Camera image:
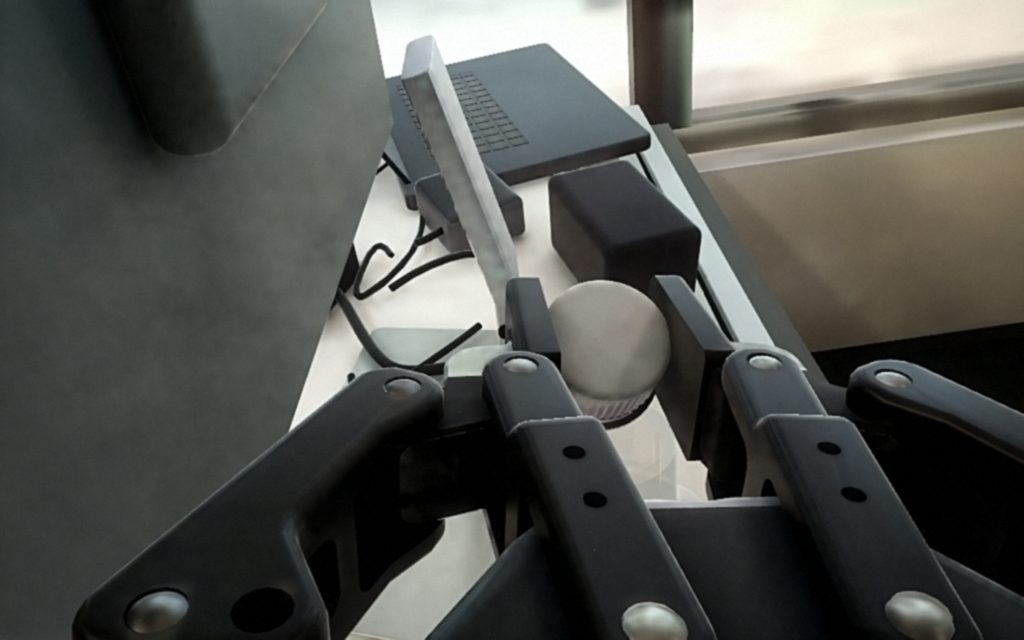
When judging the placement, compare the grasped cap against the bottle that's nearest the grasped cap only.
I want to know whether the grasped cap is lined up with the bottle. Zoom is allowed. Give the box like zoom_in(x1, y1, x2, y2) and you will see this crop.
zoom_in(480, 240, 760, 520)
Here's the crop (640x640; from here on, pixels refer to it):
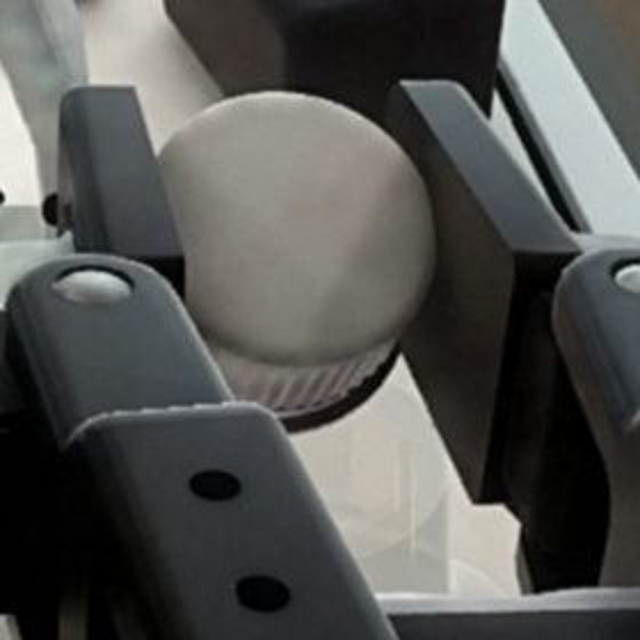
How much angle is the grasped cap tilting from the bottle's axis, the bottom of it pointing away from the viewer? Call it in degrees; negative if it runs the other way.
29
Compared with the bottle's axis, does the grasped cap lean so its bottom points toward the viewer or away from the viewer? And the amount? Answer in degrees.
Away, 29°
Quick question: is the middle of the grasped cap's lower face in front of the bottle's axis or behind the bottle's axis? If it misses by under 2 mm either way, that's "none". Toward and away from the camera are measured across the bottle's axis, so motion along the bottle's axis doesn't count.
Behind
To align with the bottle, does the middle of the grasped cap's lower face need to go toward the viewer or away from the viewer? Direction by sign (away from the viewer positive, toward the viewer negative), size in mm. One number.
-3.5
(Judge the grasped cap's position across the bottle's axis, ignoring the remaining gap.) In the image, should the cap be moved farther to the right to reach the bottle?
Yes
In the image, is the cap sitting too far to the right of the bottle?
No
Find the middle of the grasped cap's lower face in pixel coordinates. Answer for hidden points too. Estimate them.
(258,295)
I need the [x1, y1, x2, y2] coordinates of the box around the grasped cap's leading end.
[108, 161, 406, 439]
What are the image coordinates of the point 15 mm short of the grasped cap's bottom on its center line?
(288,227)
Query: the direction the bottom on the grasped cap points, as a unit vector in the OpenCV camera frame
[-0.08, 0.44, 0.90]
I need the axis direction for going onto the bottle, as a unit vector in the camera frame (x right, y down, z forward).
[0.11, 0.82, 0.57]
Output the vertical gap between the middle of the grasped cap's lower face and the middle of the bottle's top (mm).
18.1 mm
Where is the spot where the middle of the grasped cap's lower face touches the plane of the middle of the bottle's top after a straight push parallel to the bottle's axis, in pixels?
(268,441)
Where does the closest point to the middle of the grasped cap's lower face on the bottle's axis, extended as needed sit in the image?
(295,317)
